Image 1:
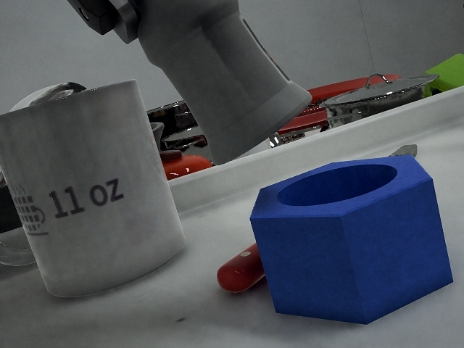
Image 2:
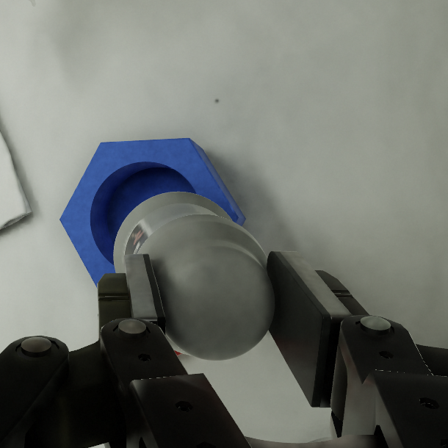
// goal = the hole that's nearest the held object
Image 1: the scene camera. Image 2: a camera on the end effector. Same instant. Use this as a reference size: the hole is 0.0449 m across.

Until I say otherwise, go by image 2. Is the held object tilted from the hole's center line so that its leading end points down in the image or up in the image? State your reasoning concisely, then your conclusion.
Leading end at (177, 254)
50 mm back along its center line: (203, 287)
If it were straight, that would be at (145, 261)
The difference has a component of 25.2 px down in the image
At about 3.69 px/mm, that's 25.2 / 3.69 = 6.8 mm
Its rear end leans asin(6.8 / 50) = 8° that way, so its leading end points up in the image
Answer: Up
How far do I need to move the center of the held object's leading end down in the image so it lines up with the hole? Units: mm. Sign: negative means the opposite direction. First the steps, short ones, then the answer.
Leading end at (177, 254), hole at (144, 218)
Gap along the axis ≈ 24.9 mm
Pushed straight in, it lands at (188, 252)
Its miss has a component of 33.6 px down in the image
Scale that way ≈ 2.58 px/mm
Offset = 33.6 / 2.58 = 13.0 mm
Answer: -13.0
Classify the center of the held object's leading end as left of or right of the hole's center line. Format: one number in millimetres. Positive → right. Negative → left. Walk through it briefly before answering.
Leading end at (177, 254), hole at (144, 218)
Gap along the axis ≈ 24.9 mm
Pushed straight in, it lands at (188, 252)
Its miss has a component of 43.6 px right
Scale that way ≈ 2.56 px/mm
Offset = 43.6 / 2.56 = 17.0 mm
Answer: 17.0
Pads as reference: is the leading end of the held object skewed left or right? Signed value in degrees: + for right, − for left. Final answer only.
0
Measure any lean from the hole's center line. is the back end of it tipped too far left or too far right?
right
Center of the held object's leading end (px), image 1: (263, 132)
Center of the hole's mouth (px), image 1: (335, 183)
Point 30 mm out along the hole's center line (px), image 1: (316, 105)
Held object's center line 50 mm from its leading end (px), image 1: (185, 19)
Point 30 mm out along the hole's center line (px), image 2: (125, 217)
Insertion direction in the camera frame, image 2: [0.33, 0.05, 0.94]
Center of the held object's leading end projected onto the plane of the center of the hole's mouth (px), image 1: (279, 194)
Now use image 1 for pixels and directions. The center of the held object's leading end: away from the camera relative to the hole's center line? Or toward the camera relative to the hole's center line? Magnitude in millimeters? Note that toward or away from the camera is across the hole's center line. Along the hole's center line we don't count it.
Away, 4.5 mm
